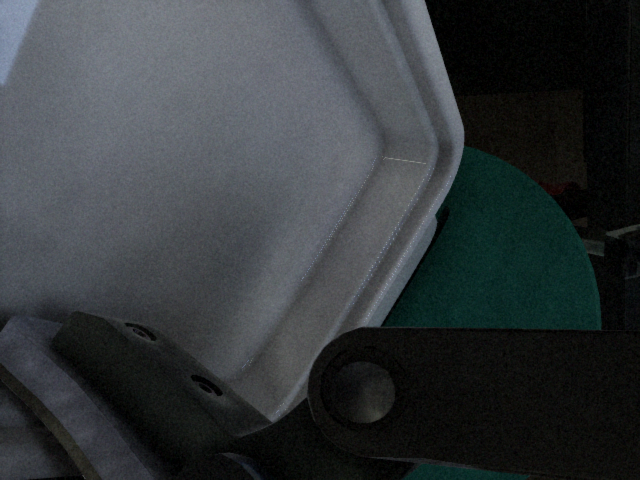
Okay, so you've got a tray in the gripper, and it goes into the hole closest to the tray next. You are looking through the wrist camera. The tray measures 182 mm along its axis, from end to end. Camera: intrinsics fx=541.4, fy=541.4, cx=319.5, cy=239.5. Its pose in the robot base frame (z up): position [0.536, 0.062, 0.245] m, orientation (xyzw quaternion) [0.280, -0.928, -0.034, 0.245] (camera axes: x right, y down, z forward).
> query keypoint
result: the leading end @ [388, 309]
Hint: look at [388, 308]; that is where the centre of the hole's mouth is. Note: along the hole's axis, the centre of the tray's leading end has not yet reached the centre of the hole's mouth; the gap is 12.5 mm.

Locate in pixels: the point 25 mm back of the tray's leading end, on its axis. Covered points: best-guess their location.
[361, 289]

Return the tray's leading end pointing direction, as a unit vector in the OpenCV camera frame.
[0.39, 0.32, 0.87]

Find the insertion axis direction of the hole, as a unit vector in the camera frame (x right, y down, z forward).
[0.39, 0.33, 0.86]

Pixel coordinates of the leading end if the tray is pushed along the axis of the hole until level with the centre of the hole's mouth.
[399, 317]

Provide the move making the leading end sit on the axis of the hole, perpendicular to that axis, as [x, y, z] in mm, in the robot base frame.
[2.5, -0.7, -4.1]

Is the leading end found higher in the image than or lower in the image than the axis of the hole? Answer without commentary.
Lower

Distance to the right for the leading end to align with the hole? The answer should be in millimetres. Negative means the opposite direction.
-3

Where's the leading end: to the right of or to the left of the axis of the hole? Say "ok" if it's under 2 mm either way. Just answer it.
Right

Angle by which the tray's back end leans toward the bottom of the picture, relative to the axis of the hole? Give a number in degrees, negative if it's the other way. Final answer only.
1

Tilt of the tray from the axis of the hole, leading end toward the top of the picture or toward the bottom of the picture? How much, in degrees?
Up, 1 degree

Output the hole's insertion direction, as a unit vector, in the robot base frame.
[-0.85, 0.00, -0.52]

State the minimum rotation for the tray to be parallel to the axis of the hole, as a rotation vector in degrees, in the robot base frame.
[0, 1, 0]

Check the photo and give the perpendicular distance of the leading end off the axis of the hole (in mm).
5 mm

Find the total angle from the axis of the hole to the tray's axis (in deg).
1 degree
